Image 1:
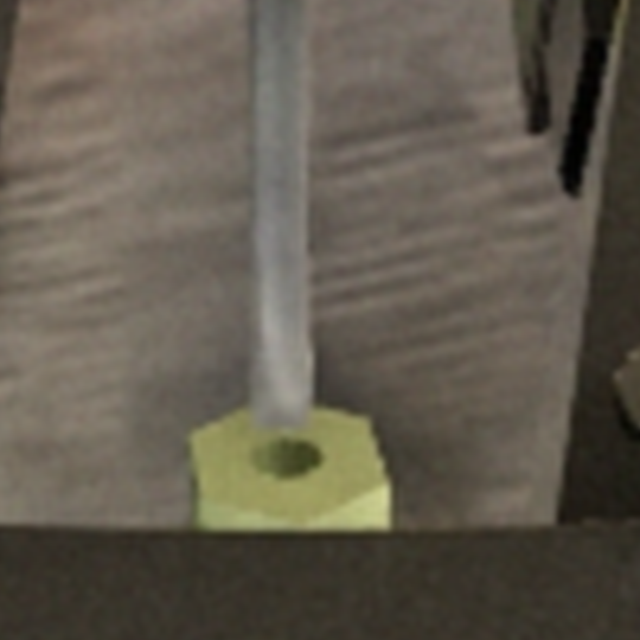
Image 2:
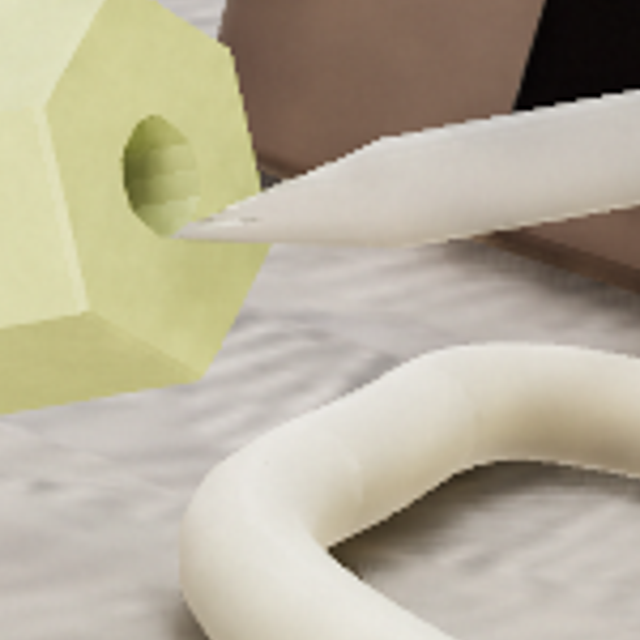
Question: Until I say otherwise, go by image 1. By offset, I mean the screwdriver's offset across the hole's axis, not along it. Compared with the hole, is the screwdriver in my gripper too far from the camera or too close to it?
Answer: It's too far from the camera.

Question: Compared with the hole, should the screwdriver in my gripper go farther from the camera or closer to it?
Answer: It should go closer to the camera.

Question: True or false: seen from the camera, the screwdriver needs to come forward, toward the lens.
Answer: True
